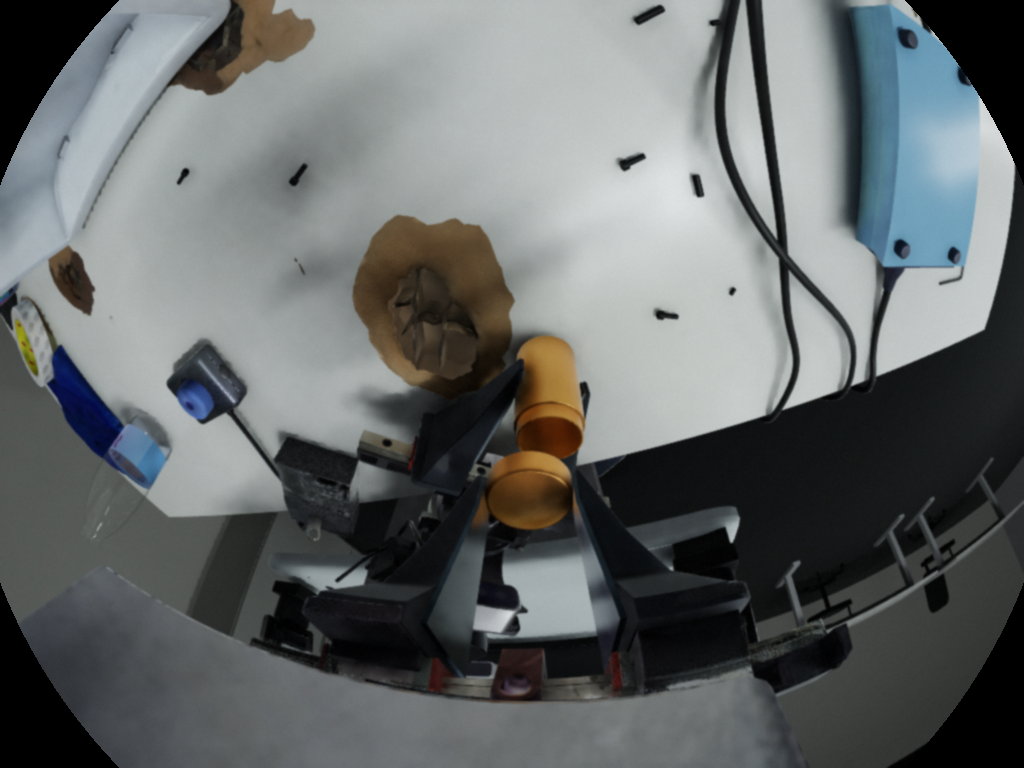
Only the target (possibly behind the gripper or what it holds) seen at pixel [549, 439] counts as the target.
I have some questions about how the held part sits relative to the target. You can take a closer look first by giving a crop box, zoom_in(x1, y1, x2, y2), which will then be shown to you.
zoom_in(440, 380, 630, 570)
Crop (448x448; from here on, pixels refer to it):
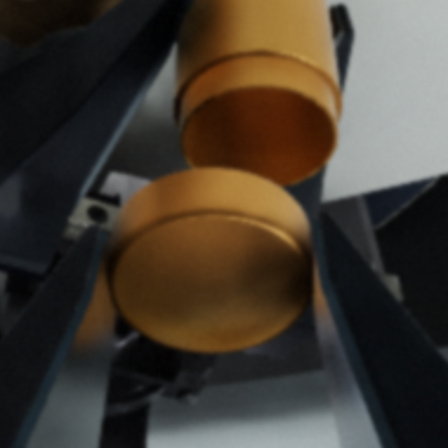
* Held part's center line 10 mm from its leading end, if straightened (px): (210, 296)
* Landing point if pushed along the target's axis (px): (212, 123)
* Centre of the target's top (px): (259, 141)
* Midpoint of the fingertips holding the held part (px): (210, 239)
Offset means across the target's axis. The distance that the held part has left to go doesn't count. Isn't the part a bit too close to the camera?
Yes
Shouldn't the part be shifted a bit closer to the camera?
No
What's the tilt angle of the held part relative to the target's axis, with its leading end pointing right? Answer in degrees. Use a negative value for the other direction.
-0.7
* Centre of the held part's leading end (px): (211, 245)
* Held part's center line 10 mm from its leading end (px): (211, 288)
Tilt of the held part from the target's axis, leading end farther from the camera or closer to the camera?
Farther
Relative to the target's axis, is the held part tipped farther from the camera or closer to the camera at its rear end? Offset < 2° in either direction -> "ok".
Closer
